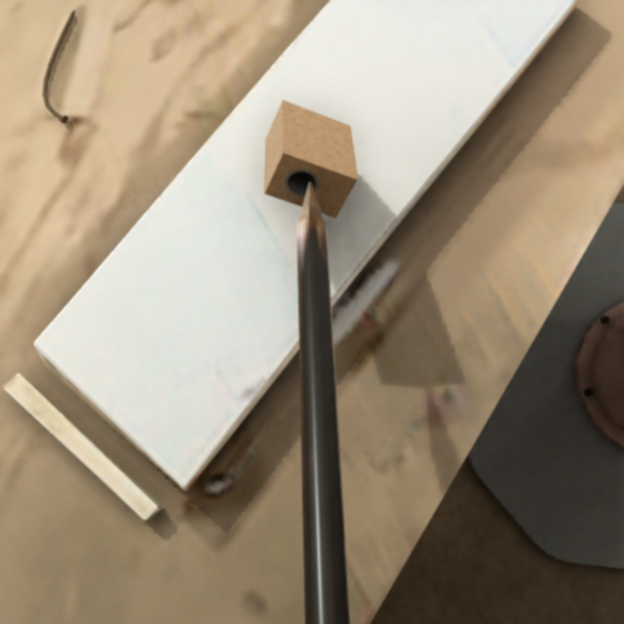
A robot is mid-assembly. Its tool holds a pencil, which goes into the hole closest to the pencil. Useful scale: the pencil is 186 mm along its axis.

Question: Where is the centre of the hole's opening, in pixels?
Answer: (301, 182)
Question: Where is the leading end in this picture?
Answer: (310, 182)
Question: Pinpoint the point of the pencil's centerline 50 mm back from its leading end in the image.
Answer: (316, 346)
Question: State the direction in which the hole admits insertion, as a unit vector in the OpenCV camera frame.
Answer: [-0.03, -0.68, 0.73]
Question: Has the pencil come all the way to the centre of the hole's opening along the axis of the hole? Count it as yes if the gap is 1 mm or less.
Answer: yes
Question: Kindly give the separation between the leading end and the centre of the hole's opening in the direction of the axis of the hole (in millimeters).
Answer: 0.3 mm
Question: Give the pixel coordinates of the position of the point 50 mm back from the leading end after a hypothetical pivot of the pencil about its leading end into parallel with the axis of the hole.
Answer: (317, 317)
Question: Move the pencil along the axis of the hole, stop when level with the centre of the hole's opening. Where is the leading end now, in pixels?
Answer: (310, 182)
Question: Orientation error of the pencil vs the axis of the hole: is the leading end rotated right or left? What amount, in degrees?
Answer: right, 1 degree
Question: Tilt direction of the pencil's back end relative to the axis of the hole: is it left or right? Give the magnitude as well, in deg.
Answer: left, 1 degree
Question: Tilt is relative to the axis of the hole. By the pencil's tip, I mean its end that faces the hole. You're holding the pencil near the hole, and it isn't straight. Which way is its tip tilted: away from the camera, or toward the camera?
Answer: toward
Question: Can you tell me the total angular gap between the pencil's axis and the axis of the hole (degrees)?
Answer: 11 degrees
